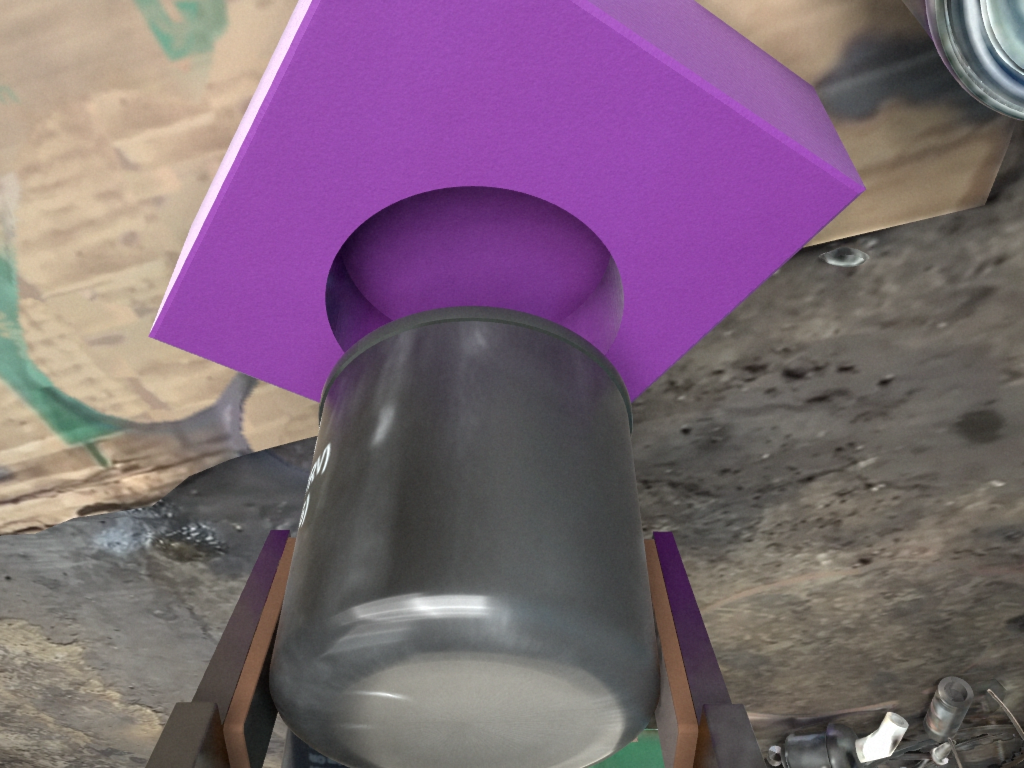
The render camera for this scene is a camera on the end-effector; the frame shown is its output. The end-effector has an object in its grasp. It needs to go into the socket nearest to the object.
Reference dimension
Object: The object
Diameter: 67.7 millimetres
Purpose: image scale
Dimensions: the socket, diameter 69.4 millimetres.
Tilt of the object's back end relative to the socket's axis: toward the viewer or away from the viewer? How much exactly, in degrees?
toward, 1°

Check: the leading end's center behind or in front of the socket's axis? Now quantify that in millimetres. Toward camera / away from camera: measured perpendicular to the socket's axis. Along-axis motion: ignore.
behind, 7.9 mm

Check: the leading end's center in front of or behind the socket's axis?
behind

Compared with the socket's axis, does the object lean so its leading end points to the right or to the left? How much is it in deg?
right, 1°

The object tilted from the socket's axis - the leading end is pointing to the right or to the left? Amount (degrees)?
right, 1°

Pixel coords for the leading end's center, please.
(476, 418)

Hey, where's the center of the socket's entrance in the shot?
(475, 312)

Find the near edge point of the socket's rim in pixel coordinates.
(476, 186)

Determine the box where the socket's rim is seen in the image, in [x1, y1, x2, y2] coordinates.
[326, 186, 623, 411]

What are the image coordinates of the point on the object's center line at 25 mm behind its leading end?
(473, 510)

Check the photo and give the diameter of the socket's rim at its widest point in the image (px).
298 px

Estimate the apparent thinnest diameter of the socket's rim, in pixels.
224 px

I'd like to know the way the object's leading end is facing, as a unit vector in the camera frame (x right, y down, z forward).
[0.00, -0.71, 0.71]

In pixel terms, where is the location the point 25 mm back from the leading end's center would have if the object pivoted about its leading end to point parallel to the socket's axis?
(475, 512)

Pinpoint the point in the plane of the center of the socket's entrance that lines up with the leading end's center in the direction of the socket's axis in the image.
(477, 337)
